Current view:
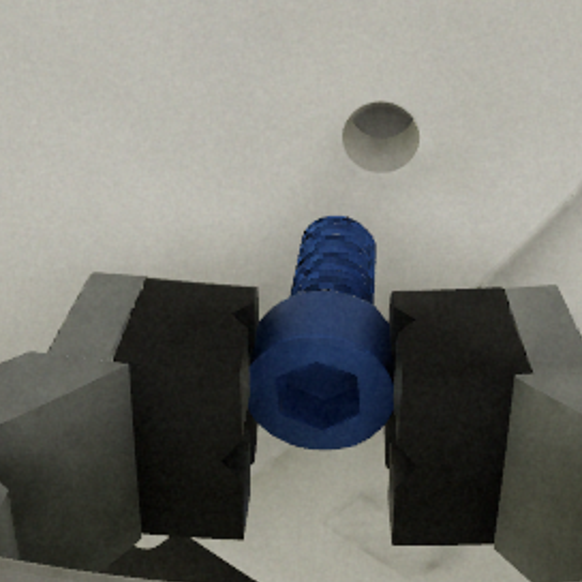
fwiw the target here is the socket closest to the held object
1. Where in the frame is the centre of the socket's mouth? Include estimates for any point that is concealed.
(380, 138)
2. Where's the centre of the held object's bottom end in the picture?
(338, 246)
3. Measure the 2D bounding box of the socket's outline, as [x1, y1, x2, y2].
[343, 102, 418, 172]
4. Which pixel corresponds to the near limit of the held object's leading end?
(341, 213)
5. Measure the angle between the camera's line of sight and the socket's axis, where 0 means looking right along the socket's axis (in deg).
18
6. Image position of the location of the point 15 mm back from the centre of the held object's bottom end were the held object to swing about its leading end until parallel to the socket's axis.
(329, 310)
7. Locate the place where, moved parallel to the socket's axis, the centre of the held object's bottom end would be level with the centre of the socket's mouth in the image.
(345, 199)
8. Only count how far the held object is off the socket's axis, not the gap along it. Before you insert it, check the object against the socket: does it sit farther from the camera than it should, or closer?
Farther
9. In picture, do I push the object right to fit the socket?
Yes
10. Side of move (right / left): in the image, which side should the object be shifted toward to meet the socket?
Right
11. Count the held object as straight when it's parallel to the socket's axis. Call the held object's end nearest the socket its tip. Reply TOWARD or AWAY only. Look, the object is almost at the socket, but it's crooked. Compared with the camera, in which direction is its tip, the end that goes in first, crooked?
TOWARD
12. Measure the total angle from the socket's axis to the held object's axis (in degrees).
3
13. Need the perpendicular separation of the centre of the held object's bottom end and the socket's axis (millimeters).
9.2
